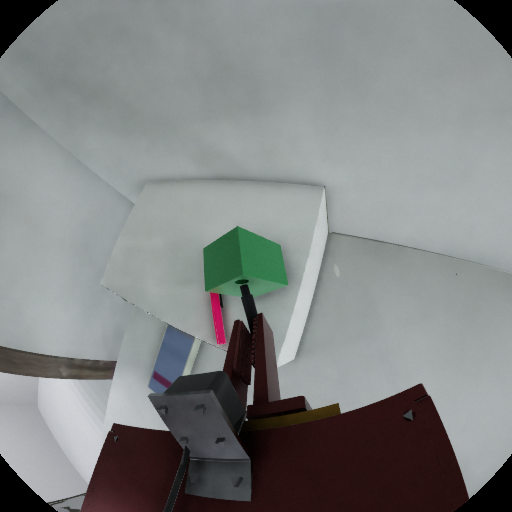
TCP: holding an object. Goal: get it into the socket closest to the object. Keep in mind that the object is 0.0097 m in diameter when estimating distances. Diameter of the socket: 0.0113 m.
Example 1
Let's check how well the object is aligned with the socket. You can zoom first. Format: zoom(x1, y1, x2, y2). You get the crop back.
zoom(210, 260, 310, 360)
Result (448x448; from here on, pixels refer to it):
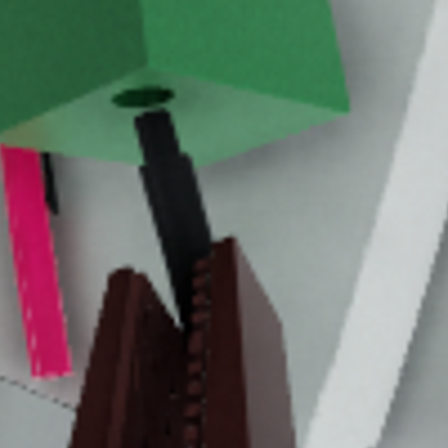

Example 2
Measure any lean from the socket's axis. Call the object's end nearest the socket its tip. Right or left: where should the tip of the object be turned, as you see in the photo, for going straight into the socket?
right

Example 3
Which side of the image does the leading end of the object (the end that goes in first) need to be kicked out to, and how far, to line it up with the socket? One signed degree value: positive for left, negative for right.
-8°

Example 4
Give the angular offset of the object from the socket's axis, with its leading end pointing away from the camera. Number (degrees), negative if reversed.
1

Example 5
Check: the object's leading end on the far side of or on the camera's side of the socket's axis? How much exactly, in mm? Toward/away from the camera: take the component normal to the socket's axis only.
Can't tell exactly from this view: probably between 2.0 mm to the camera's side and 9.0 mm to the far side. A closer look or another angle would help.
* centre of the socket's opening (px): (142, 97)
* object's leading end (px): (151, 116)
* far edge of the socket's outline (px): (144, 107)
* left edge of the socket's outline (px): (111, 101)
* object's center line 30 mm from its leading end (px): (196, 276)
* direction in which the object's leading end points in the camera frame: [-0.27, -0.87, 0.42]
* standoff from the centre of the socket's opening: 3.1 mm
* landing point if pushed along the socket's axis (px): (149, 100)
